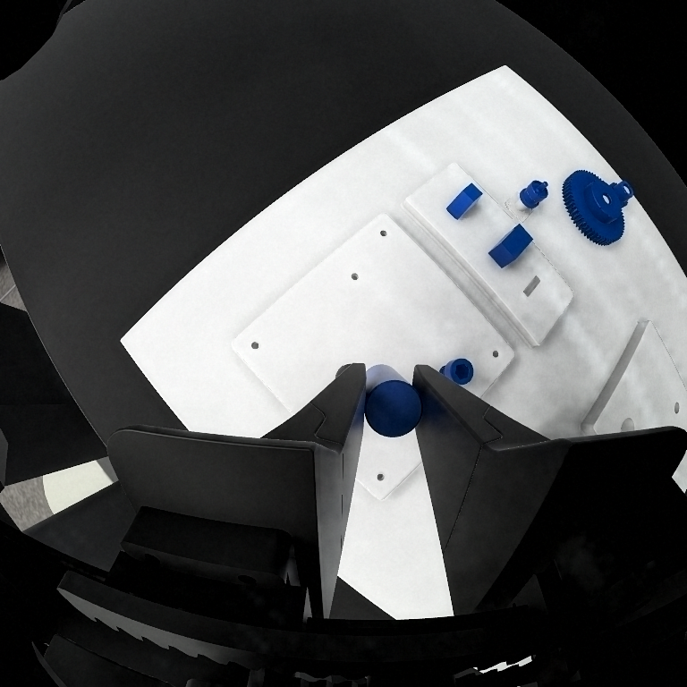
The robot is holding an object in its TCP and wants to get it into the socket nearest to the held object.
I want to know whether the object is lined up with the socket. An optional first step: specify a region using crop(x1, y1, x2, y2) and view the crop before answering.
crop(300, 300, 450, 450)
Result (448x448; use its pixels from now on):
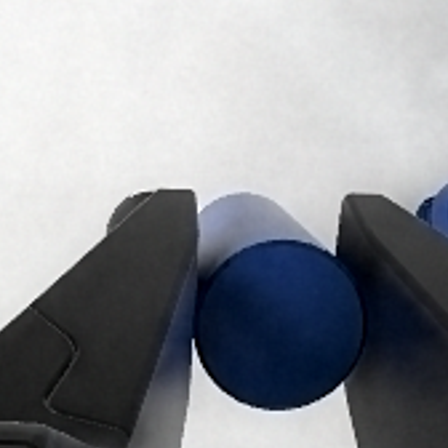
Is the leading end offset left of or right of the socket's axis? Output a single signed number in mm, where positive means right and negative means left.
8
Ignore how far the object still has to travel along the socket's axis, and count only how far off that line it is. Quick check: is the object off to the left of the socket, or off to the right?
It's off to the right.
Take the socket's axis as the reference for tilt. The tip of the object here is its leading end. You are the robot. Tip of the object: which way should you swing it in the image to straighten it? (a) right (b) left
b
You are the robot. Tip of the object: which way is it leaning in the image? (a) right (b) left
a
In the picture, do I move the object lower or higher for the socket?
Move it higher in the picture.
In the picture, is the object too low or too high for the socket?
It's too low in the picture.
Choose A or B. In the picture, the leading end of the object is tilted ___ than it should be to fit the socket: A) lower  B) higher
B
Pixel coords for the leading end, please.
(242, 250)
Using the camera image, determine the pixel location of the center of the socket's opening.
(158, 239)
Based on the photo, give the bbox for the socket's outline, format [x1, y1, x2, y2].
[106, 187, 210, 291]
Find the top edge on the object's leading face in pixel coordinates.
(242, 192)
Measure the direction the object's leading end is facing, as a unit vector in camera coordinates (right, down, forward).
[0.03, -0.03, 1.00]
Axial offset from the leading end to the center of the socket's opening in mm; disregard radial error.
Unclear when looking along the axis: roughly 21 to 40 mm. A side view would settle it.
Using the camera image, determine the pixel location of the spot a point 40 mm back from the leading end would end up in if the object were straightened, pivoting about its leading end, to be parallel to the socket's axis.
(323, 242)
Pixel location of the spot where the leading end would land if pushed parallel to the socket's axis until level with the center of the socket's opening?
(205, 254)
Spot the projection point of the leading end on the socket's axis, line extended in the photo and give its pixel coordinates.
(186, 232)
